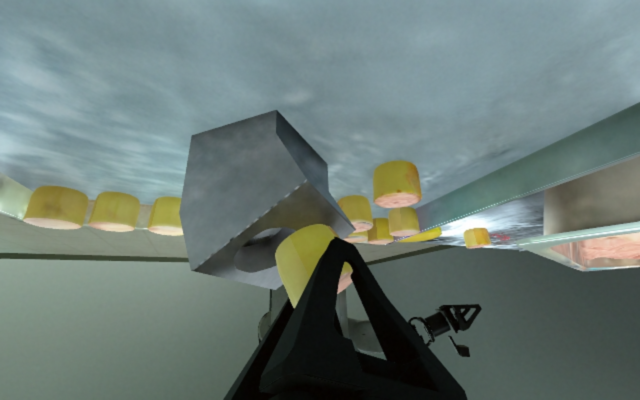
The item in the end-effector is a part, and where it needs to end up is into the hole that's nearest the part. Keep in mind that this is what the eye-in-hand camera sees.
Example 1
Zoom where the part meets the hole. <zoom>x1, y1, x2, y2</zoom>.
<zoom>180, 100, 400, 320</zoom>
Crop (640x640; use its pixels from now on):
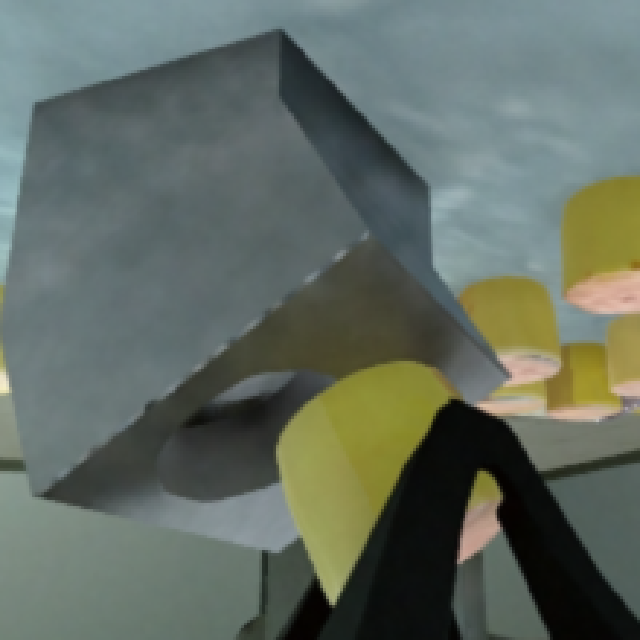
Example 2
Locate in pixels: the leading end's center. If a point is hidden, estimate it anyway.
[355, 407]
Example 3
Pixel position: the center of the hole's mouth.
[255, 439]
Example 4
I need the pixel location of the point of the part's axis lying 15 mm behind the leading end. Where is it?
[388, 474]
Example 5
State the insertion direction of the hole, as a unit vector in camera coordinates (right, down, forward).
[-0.45, -0.68, 0.58]
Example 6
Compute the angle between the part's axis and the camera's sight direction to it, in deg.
67°
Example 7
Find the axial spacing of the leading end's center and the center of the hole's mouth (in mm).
4 mm
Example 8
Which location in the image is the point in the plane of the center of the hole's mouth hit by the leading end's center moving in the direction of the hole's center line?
[346, 391]
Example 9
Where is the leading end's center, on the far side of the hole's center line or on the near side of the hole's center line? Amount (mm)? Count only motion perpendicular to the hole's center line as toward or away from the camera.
near side, 1 mm
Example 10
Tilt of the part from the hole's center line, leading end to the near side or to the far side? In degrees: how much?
near side, 7°
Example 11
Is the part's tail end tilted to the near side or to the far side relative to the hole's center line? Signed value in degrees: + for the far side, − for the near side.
7
